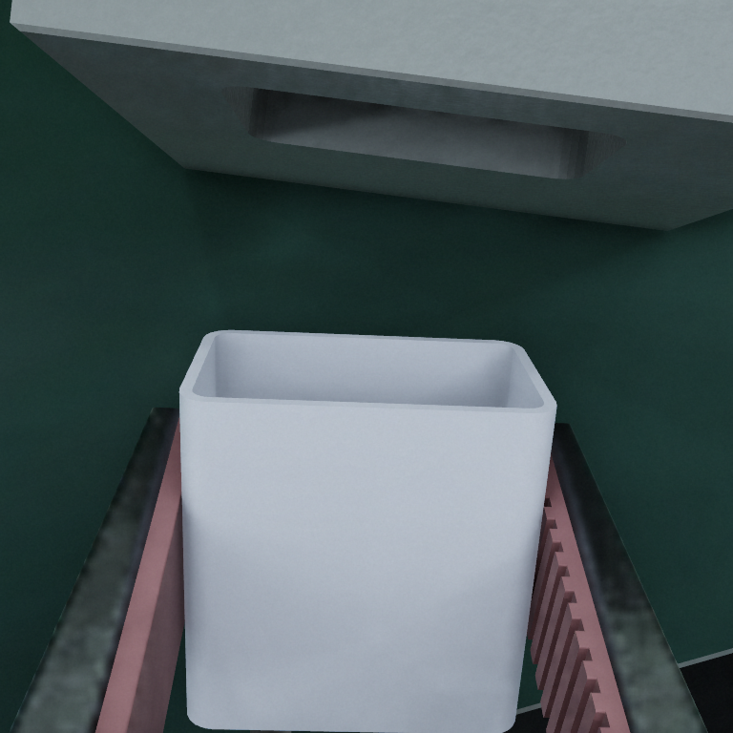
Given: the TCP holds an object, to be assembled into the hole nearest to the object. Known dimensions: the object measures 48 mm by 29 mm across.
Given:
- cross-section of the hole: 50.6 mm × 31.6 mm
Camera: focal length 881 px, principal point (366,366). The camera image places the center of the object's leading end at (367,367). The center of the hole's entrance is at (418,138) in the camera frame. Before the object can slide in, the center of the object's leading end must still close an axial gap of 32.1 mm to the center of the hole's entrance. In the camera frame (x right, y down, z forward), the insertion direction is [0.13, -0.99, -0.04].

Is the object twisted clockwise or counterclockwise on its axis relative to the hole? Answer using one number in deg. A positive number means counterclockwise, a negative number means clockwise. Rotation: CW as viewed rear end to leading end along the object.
-4
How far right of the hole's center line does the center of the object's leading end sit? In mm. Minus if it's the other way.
-3
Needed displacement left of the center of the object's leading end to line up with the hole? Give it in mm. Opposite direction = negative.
-3
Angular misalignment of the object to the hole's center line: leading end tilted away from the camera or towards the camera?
Towards
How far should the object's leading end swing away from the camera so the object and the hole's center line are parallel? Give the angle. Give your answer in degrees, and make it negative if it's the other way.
17
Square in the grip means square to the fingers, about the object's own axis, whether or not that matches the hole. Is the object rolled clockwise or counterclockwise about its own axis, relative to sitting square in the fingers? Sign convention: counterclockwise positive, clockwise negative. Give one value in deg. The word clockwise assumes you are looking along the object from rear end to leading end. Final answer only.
0
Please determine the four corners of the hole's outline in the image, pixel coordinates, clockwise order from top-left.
(214,82), (636,137), (576,181), (252,139)
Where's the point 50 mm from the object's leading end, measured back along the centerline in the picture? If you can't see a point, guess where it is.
(351,665)
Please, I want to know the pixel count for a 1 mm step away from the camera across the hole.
1.6
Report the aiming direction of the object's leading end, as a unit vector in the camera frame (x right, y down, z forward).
[0.05, -0.94, -0.34]
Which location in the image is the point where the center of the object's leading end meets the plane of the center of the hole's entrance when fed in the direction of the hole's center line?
(397,135)
